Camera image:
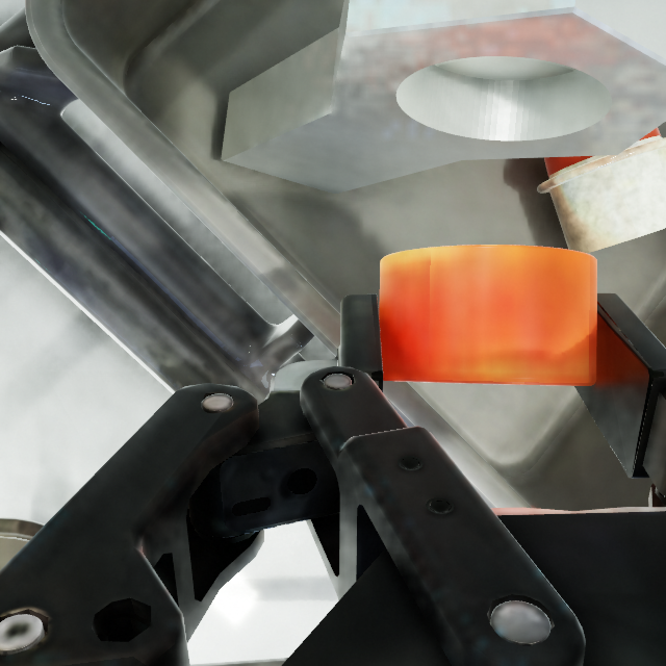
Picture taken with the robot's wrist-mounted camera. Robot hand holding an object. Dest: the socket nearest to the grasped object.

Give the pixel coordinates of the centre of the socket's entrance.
x=501, y=103

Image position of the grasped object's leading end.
x=486, y=261

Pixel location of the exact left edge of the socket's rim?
x=396, y=99

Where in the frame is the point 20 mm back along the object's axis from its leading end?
x=484, y=359

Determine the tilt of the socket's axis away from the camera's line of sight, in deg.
68°

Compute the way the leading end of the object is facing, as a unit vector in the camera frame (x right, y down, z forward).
[0.02, -1.00, 0.05]

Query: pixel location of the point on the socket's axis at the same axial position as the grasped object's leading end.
x=485, y=262

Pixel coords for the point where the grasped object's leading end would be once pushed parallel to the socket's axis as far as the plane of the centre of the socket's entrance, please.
x=501, y=100

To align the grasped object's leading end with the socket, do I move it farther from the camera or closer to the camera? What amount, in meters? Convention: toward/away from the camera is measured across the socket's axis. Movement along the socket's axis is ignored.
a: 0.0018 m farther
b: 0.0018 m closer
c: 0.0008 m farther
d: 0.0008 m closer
a

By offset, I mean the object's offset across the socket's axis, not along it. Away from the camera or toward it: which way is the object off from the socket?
toward

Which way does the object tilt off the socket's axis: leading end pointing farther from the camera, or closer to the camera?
closer

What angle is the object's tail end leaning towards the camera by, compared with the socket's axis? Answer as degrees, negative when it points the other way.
-3

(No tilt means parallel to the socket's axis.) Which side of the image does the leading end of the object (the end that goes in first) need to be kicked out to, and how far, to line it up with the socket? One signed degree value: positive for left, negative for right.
-5°

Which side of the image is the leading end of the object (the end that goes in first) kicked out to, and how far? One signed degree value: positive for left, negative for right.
5°
